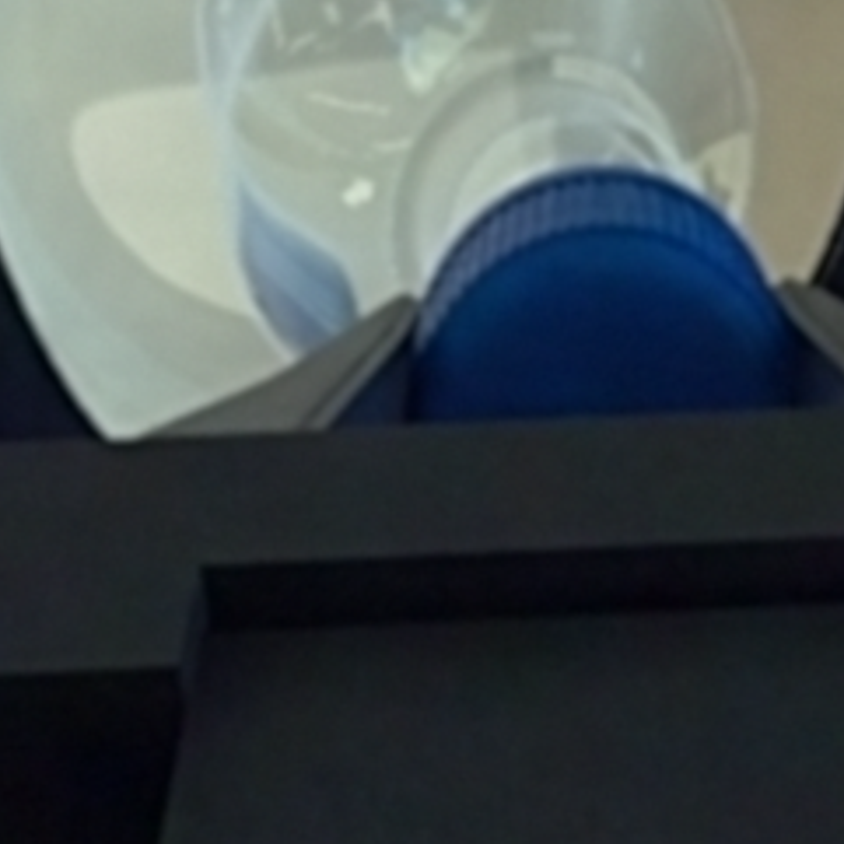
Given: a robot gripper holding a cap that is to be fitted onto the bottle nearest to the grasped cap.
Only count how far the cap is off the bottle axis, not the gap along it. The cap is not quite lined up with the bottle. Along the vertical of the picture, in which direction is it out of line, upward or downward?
Downward

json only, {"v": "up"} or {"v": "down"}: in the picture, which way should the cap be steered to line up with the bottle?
{"v": "up"}

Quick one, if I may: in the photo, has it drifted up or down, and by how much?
Down, 2.0 mm

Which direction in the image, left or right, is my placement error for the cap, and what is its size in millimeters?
Left, 2.7 mm

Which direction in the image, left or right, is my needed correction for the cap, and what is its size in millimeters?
Right, 2.7 mm

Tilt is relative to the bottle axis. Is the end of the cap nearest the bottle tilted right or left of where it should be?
right

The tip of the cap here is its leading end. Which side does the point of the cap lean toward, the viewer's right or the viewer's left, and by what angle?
The viewer's right, 14°
